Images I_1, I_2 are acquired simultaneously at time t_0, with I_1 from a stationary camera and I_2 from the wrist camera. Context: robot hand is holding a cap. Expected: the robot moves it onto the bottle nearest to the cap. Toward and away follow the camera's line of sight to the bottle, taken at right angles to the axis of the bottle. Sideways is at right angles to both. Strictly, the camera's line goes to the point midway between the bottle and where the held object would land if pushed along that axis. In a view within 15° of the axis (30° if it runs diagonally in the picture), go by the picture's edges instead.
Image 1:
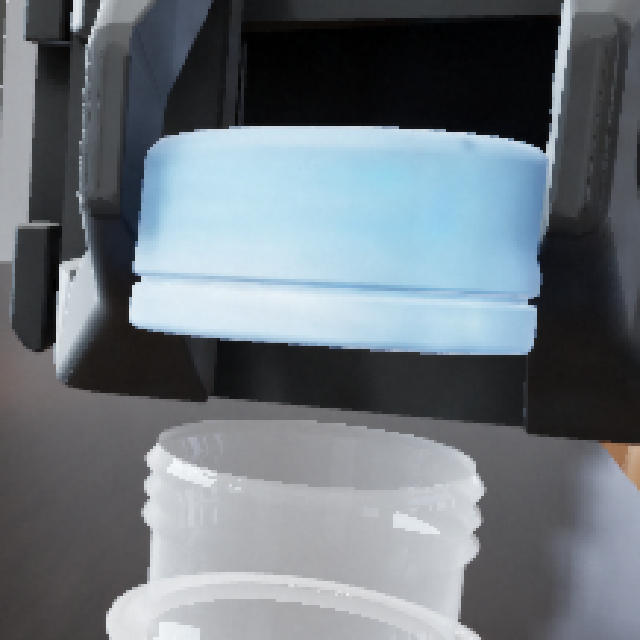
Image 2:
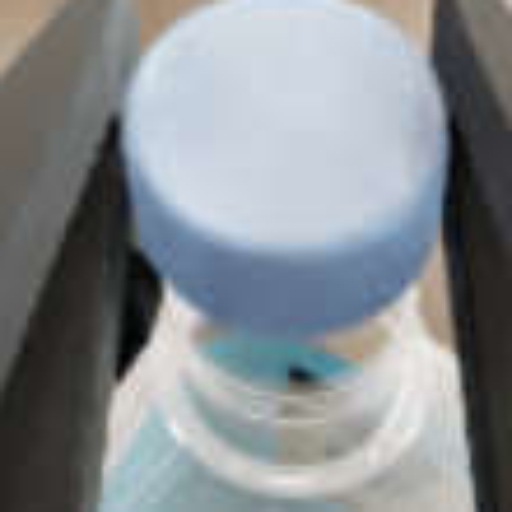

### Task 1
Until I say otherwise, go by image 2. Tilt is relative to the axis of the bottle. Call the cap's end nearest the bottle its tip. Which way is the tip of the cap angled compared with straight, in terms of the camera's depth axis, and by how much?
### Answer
Away from the camera, 5°
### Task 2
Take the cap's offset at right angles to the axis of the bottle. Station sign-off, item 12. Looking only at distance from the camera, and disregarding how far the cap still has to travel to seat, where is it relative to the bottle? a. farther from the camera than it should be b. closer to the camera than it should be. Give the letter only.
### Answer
a
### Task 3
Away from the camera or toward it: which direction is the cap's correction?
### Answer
Toward the camera.
